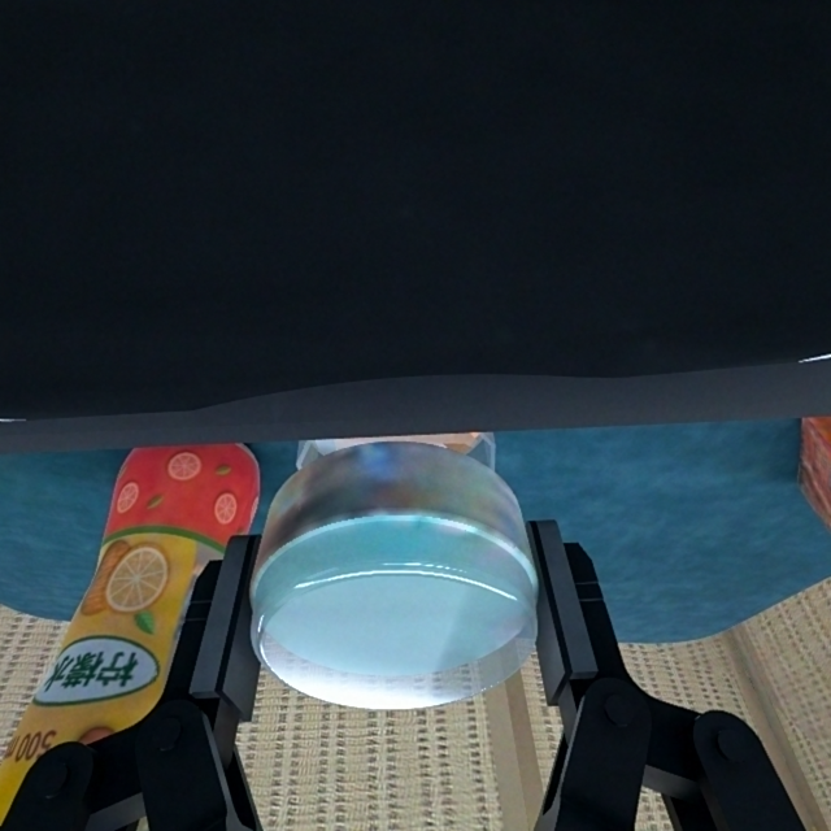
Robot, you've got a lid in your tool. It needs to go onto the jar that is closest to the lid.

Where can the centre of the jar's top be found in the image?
[397, 471]
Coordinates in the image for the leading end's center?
[395, 535]
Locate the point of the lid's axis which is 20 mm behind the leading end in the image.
[395, 602]
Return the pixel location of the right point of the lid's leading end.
[520, 532]
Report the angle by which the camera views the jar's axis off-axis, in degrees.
55
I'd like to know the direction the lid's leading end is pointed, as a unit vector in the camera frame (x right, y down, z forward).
[-0.03, -0.62, 0.79]
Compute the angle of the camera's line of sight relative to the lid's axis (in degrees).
51
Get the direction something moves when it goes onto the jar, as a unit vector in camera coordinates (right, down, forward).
[-0.04, -0.75, 0.66]
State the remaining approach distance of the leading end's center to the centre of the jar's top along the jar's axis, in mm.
23.6 mm
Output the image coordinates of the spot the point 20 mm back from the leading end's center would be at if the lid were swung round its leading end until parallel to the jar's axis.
[396, 609]
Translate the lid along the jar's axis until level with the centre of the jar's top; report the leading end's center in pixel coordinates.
[394, 463]
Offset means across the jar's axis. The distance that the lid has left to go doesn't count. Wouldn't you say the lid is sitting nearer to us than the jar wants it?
Yes
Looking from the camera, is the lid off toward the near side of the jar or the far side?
Near side
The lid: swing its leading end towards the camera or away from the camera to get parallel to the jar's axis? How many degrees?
11 degrees towards
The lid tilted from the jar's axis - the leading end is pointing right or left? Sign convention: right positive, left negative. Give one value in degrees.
1
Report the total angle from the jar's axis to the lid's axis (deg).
11
